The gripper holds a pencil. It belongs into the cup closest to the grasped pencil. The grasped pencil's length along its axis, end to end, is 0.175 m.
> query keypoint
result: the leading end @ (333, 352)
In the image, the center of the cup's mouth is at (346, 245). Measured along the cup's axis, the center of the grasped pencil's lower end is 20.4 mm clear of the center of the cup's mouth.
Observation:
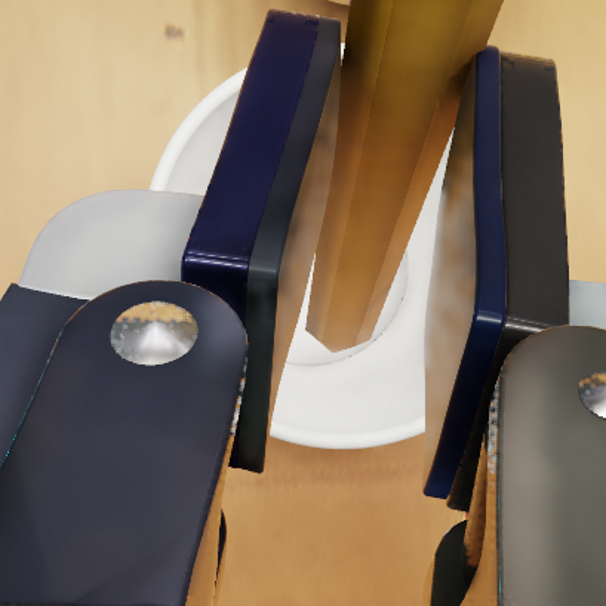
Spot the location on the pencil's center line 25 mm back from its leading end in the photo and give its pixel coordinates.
(340, 322)
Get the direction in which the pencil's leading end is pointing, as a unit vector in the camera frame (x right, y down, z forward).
[-0.02, 0.29, 0.96]
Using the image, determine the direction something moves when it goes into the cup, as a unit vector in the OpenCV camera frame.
[-0.06, 0.06, 1.00]
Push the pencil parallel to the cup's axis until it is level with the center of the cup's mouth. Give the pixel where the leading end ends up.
(323, 349)
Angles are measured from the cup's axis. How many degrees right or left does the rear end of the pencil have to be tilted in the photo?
2° right.
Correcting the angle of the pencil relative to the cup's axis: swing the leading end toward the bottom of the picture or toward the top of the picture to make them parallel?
Up
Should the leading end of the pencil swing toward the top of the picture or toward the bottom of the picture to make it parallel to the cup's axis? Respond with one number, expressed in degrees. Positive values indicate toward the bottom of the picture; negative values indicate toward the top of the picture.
-14
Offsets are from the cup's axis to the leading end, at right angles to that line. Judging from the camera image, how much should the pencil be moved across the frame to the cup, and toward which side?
5 mm toward the right
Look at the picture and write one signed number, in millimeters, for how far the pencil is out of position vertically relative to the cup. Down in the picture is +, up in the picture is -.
+23 mm
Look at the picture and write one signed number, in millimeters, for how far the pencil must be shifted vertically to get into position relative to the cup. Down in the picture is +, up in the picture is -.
-23 mm
